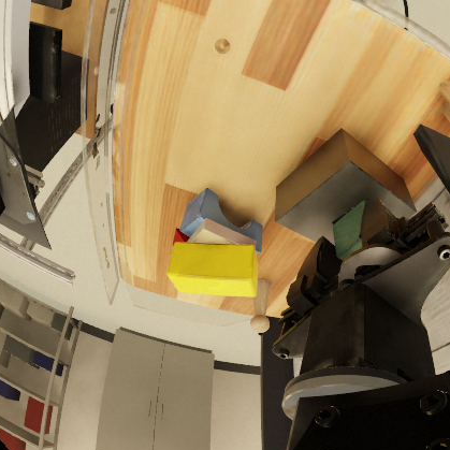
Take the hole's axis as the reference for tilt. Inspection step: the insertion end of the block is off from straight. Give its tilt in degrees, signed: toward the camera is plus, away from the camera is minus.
-12°

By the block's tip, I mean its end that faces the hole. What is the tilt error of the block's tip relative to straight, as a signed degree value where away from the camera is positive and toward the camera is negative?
+12°

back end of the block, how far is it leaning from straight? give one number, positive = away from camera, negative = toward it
-12°

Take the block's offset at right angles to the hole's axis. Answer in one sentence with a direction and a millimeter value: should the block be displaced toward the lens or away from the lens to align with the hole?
It should be displaced 4.7 mm away from the lens.

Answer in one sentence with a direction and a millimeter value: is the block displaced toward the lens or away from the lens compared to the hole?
It is displaced 4.7 mm toward the lens.

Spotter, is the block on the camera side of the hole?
Yes
